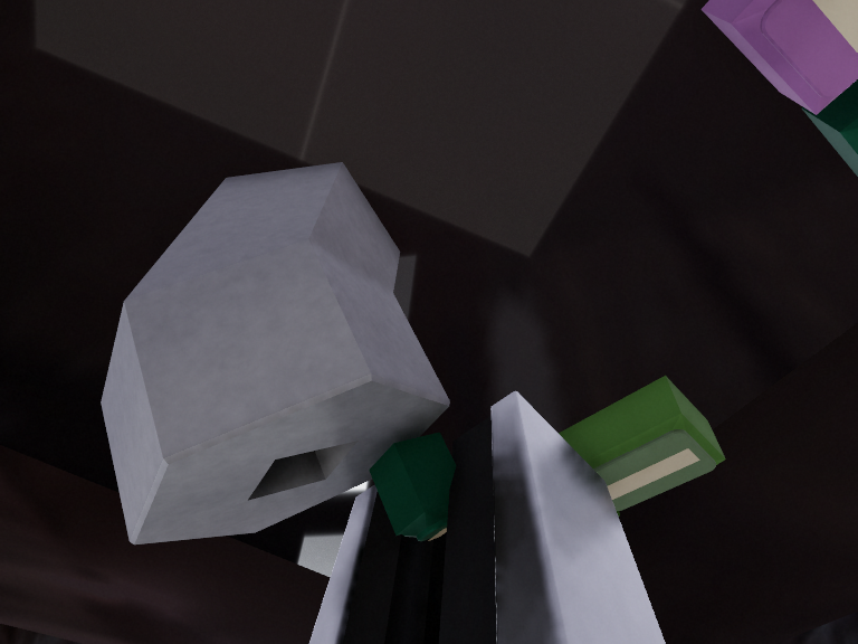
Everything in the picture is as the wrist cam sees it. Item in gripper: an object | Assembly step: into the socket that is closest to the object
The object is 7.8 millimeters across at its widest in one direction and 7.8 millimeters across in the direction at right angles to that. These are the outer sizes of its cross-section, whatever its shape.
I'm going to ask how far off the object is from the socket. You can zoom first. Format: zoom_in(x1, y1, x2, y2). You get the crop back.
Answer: zoom_in(180, 214, 610, 644)
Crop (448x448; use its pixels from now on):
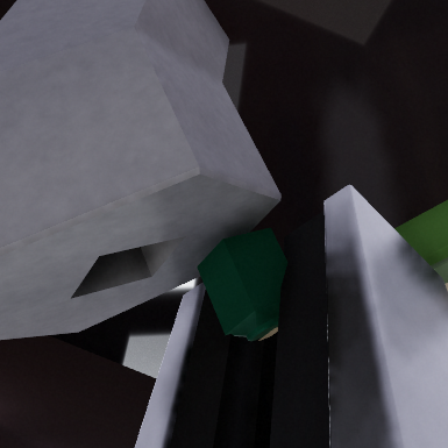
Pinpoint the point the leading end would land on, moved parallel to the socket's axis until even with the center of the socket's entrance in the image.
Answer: (230, 239)
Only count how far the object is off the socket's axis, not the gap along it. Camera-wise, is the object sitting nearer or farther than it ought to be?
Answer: farther
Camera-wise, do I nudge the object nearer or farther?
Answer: nearer
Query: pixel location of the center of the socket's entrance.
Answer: (128, 267)
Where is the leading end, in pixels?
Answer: (233, 247)
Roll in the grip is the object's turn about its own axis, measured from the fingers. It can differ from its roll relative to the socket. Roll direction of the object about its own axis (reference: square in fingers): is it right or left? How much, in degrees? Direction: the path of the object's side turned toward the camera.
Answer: left, 21°
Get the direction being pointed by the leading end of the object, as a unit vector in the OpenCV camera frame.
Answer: [-0.42, -0.79, 0.44]
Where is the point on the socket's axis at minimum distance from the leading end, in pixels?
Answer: (131, 276)
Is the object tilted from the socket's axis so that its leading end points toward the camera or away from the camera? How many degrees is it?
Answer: 0°
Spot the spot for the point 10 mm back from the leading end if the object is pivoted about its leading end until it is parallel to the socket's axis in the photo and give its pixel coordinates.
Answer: (266, 318)
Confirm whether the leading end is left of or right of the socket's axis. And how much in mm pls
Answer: right, 12.9 mm
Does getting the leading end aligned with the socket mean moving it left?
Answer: yes
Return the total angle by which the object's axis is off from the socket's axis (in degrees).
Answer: 1°
